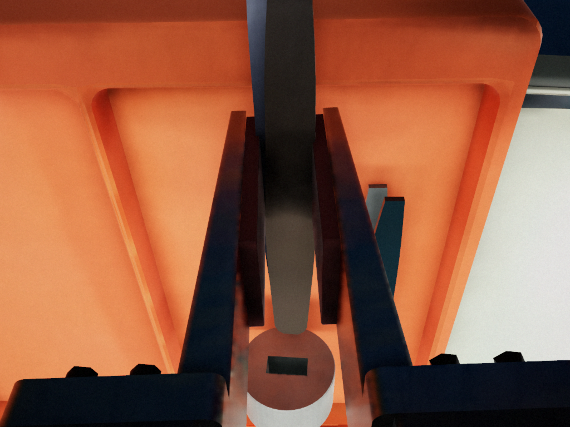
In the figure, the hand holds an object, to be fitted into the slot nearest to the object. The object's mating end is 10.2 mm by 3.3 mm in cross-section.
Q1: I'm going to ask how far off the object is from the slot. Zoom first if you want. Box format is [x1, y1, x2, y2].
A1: [200, 220, 390, 410]
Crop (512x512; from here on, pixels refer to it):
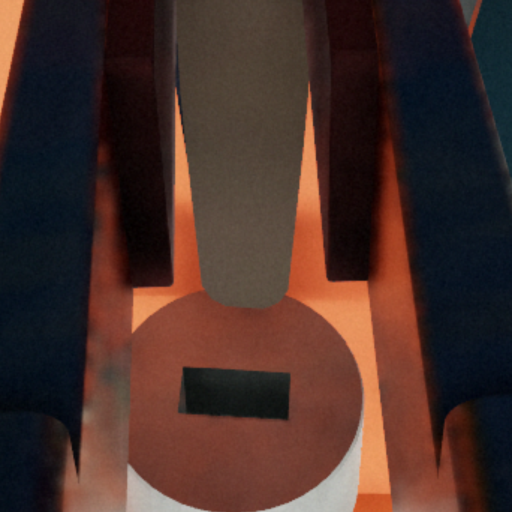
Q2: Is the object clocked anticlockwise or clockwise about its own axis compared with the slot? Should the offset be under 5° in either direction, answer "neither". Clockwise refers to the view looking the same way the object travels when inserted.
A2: neither
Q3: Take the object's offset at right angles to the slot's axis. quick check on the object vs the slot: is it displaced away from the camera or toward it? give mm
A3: away from the camera, 1.5 mm
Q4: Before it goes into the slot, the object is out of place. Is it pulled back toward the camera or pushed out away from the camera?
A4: Pushed out
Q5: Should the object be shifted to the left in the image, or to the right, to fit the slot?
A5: It should be shifted to the left.
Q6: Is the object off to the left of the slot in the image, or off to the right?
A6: It's off to the right.
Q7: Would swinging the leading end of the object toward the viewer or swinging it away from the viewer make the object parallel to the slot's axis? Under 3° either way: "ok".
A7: ok
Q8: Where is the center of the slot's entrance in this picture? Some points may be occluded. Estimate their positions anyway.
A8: [234, 392]
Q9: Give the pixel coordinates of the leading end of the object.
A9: [246, 295]
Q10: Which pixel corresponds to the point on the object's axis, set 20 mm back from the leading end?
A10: [242, 188]
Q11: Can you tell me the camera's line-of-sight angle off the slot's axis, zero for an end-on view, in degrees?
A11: 31
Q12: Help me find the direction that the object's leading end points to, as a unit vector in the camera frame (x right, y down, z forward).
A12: [0.03, 0.71, 0.71]
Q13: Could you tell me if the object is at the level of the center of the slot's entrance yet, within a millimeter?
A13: no
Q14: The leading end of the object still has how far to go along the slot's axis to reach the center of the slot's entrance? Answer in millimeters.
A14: 18.1 mm
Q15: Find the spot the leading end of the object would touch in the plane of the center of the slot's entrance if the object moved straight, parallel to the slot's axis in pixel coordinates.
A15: [248, 381]
